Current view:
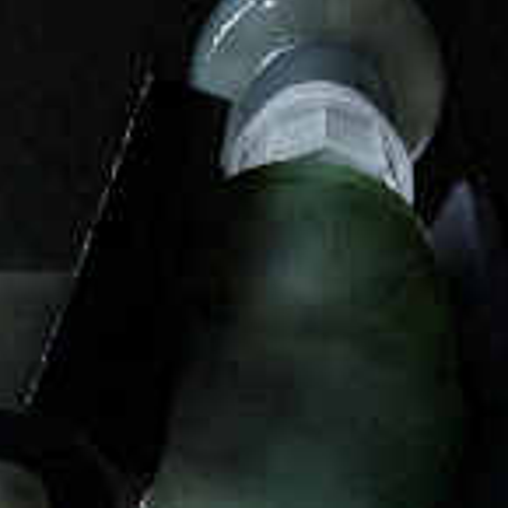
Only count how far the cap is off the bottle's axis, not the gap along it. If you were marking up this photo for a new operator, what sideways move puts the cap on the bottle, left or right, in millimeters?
Right, 1.9 mm
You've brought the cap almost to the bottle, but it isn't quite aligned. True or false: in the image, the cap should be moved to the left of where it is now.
False
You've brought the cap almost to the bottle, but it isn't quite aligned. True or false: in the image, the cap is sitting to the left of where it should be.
True
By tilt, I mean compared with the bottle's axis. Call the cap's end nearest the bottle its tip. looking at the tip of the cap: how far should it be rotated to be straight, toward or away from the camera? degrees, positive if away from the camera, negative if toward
+13°
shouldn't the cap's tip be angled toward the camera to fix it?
no
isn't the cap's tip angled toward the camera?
yes
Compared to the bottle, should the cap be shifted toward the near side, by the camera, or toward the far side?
Toward the far side, 3.5 mm.
